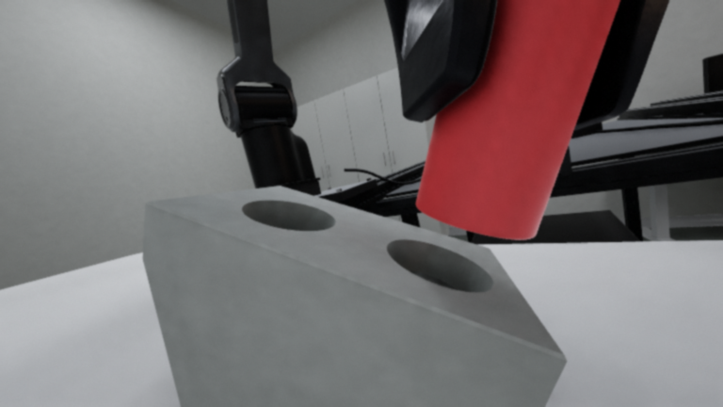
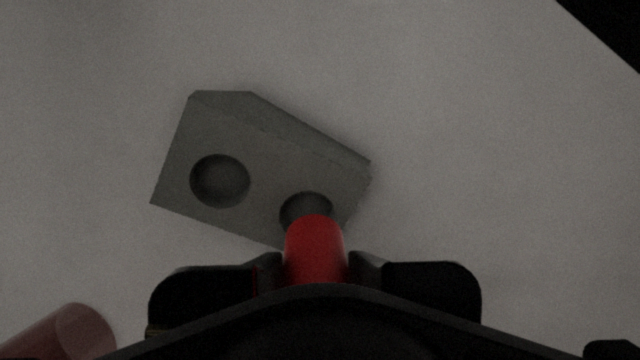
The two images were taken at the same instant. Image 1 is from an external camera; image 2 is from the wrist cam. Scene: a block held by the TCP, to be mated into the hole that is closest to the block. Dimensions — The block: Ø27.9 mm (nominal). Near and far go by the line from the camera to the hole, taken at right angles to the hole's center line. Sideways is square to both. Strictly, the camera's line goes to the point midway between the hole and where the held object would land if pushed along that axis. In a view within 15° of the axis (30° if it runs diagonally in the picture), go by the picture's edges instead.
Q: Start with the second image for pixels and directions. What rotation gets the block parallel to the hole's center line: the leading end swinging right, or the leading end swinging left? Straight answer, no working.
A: Left
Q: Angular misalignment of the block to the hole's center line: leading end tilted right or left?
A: Right
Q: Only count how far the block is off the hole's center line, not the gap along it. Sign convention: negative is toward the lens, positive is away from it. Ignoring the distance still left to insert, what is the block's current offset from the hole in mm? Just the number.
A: 4.3
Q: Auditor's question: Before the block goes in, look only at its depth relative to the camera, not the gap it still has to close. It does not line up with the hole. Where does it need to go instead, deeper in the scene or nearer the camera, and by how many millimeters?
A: Nearer the camera, 4.3 mm
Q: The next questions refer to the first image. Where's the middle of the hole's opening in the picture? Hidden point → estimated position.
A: [437, 261]
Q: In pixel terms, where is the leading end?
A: [470, 218]
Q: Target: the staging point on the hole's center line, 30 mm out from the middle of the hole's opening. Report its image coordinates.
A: [471, 154]
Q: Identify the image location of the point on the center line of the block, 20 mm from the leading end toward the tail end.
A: [493, 137]
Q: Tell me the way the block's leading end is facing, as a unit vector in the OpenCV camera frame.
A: [-0.17, 0.96, 0.24]
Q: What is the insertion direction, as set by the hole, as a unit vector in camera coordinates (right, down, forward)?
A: [-0.23, 0.95, 0.21]
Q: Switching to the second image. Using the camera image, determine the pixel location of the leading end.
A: [314, 238]
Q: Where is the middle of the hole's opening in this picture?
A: [307, 216]
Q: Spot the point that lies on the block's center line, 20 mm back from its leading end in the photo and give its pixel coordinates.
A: [315, 264]
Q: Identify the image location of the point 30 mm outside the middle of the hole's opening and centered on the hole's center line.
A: [311, 250]
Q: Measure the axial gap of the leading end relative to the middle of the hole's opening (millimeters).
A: 14.5
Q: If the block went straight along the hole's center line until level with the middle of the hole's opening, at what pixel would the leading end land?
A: [311, 223]
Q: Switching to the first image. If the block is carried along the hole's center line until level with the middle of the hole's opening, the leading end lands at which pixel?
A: [452, 269]
